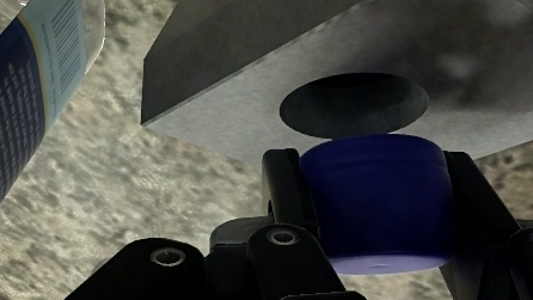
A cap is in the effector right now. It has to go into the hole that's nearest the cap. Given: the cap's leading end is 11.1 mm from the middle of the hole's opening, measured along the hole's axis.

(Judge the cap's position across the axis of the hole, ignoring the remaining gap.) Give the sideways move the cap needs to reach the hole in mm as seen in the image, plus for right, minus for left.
-2 mm
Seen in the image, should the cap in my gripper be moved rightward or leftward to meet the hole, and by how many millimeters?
Leftward, 2 mm
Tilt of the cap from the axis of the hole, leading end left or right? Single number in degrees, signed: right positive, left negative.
0
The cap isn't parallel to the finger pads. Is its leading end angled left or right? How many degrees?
left, 2 degrees
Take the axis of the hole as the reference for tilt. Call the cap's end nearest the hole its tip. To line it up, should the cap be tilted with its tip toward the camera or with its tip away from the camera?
Tilt it 7° with its tip away from the camera.
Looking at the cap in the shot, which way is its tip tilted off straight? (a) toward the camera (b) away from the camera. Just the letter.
a
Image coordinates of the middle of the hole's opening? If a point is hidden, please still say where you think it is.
(353, 108)
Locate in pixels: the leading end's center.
(368, 153)
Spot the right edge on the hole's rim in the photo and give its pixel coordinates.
(429, 102)
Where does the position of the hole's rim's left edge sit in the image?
(279, 115)
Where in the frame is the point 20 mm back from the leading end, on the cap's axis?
(378, 249)
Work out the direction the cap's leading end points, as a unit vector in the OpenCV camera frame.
[-0.02, -0.93, 0.35]
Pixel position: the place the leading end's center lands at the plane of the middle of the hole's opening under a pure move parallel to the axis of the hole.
(363, 106)
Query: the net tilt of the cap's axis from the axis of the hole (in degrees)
7 degrees
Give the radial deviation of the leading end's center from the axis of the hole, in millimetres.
2 mm
